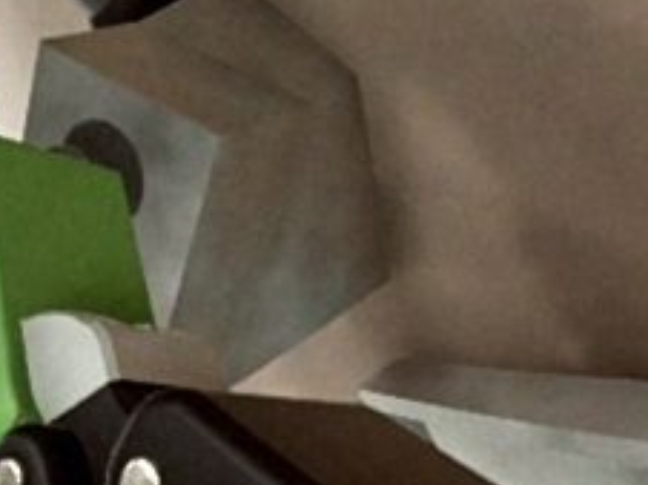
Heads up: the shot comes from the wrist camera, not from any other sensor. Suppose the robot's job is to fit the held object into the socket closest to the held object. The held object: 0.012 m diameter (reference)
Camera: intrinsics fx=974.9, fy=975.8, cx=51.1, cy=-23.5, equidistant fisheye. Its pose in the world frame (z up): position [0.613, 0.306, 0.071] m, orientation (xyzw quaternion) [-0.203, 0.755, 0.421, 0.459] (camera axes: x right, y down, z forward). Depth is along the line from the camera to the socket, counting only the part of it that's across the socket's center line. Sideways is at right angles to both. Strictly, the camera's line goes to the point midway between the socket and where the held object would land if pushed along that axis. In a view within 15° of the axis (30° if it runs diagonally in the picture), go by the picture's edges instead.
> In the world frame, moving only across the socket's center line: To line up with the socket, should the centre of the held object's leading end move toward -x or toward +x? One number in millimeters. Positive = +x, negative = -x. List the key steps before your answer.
Move toward the bottom of the picture ≈ 0.0 mm, along [-0.91, 0.38, 0.20]
Move away from the viewer ≈ 2.8 mm, along [0.42, 0.72, 0.56]
x: 0.0 × -0.91 + 2.8 × 0.42 = 1.2 mm
Final answer: +1.2

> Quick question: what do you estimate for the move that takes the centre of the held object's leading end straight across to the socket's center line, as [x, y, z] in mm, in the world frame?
[1.2, 2.0, 1.6]

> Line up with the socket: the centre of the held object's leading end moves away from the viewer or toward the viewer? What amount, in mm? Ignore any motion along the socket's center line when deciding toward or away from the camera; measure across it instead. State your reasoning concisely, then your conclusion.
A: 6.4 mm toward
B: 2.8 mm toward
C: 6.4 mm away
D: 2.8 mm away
Leading end at (104, 172), socket at (100, 173)
Gap along the axis ≈ 1.8 mm
Pushed straight in, it lands at (112, 169)
Its miss has a component of 12.7 px toward the viewer
Scale that way ≈ 4.49 px/mm
Offset = 12.7 / 4.49 = 2.8 mm
Final answer: D

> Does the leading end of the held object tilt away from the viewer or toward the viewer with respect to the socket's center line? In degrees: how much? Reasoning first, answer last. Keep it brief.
Leading end at (104, 172)
10 mm back along its center line: (66, 184)
If it were straight, that would be at (59, 187)
The difference has a component of 7.3 px toward the viewer
At about 4.57 px/mm, that's 7.3 / 4.57 = 1.6 mm
Its tail end leans asin(1.6 / 10) = 9° that way, so its leading end points away from the viewer
Final answer: away, 9°

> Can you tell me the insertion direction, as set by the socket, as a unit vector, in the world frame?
[0.07, 0.59, -0.81]

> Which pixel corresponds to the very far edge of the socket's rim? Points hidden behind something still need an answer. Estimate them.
(64, 185)

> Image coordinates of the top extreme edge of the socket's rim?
(83, 120)

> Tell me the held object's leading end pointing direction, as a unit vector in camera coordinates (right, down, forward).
[0.60, -0.02, 0.80]
